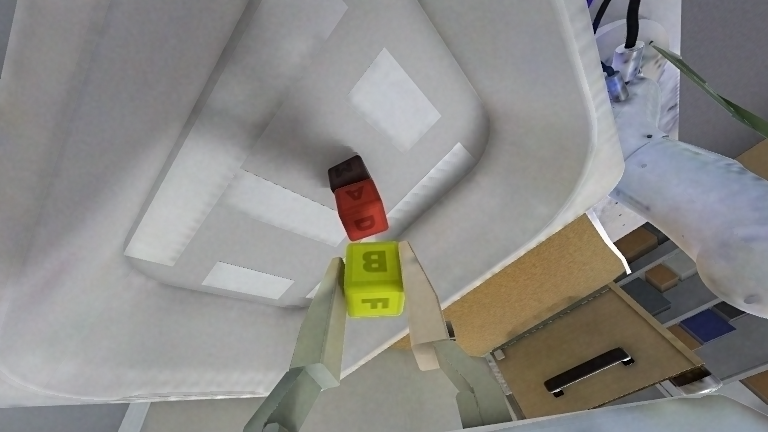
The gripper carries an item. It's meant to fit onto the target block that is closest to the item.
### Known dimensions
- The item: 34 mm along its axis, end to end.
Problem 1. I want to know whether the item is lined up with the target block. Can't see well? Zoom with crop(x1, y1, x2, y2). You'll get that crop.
crop(270, 170, 440, 340)
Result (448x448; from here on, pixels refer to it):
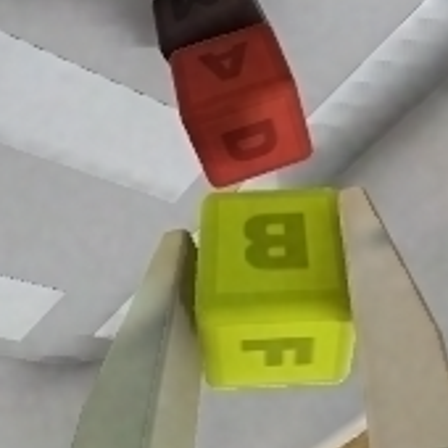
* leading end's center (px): x=272, y=229
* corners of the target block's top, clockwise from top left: x=182, y=120, x=293, y=83, x=313, y=160, x=215, y=193
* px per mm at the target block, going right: 3.4
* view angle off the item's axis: 51 degrees
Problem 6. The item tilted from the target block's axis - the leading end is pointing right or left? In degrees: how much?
right, 11 degrees
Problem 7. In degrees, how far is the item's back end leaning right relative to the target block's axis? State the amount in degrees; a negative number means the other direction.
-11
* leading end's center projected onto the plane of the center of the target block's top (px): x=247, y=143
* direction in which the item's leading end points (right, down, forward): [-0.07, -0.66, 0.75]
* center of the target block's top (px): x=252, y=141
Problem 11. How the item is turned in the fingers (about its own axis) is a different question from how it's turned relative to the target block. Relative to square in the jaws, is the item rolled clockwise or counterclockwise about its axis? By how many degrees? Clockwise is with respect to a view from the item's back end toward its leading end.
clockwise, 17 degrees
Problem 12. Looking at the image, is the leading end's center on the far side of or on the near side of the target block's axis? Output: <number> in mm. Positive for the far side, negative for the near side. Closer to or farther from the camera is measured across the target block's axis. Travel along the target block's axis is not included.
0.2
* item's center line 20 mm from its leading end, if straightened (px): x=291, y=294
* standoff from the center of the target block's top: 33.3 mm
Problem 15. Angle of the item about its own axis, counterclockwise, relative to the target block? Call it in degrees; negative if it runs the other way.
-13
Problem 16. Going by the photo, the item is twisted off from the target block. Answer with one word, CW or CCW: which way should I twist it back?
CCW
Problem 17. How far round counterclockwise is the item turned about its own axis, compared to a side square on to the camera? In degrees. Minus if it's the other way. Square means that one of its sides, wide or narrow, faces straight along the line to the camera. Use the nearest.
-2
